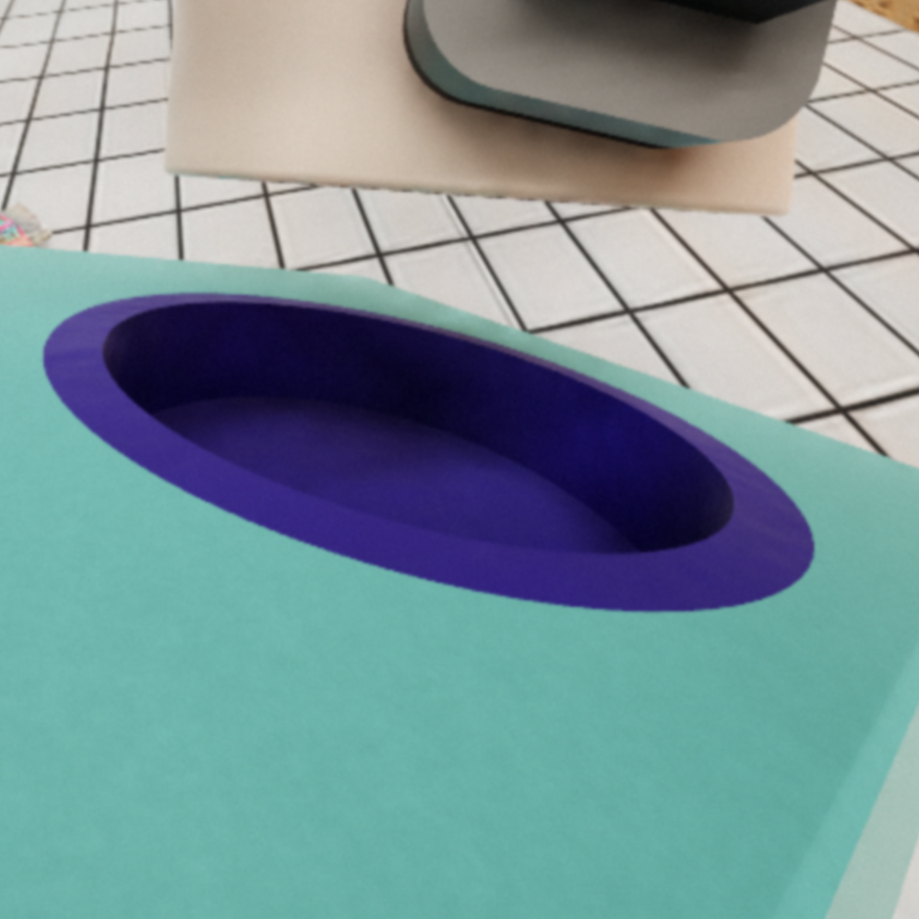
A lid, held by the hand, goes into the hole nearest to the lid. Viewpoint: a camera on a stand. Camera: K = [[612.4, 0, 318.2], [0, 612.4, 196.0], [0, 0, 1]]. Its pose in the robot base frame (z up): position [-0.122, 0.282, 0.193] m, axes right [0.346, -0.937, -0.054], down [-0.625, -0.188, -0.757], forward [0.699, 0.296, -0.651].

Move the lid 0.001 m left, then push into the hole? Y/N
No. Tilt the lid's rear end 7° right, pivoting on its leading end. Then make that move, and slide it straight in.

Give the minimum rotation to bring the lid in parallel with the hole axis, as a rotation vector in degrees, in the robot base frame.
[5, 2, -5]

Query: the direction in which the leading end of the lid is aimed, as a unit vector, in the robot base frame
[-0.64, -0.12, -0.76]
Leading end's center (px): [445, 194]
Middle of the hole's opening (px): [397, 377]
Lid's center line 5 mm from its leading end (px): [448, 151]
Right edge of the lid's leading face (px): [750, 215]
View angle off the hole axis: 75°
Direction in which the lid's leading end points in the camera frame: [-0.07, 1.00, 0.02]
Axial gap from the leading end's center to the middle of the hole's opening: 0.022 m
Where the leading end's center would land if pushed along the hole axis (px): [407, 382]
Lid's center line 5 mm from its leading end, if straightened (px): [453, 152]
